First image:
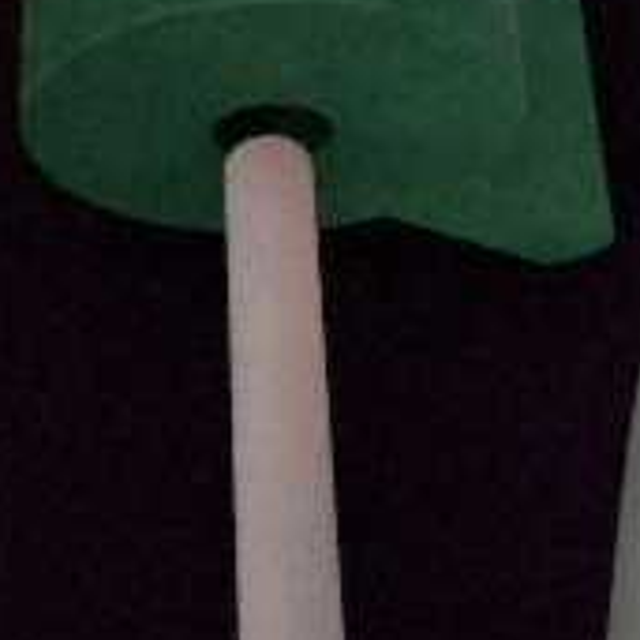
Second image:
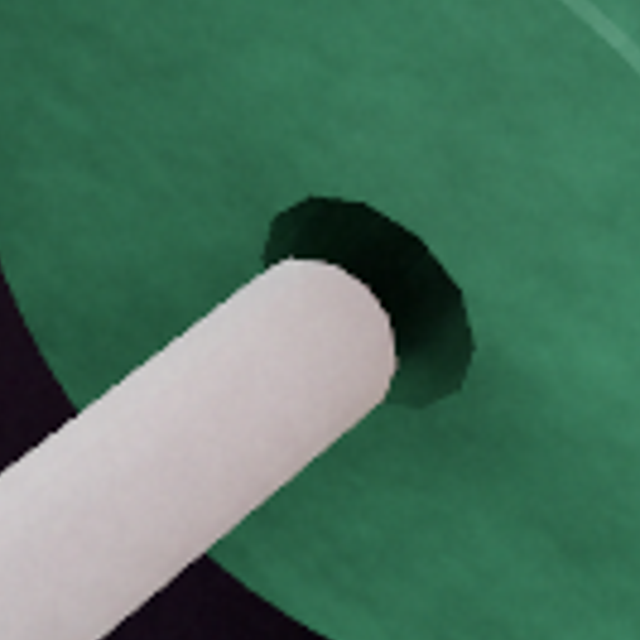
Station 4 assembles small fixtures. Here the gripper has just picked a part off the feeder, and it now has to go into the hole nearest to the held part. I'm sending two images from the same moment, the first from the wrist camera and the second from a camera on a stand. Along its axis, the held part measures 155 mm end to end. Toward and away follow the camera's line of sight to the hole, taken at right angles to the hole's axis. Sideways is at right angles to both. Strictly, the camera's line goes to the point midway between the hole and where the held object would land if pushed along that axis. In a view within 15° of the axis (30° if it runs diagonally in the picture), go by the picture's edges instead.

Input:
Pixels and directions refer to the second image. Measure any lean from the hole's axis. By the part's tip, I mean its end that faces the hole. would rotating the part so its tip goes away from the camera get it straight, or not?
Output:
no

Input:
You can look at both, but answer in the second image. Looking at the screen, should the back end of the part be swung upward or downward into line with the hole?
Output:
downward

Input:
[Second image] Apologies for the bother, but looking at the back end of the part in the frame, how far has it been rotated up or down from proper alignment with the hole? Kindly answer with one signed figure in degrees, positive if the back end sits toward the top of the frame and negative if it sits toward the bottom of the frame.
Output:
+3.8°

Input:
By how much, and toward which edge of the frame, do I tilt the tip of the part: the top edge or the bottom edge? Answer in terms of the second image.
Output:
3.8° toward the top edge
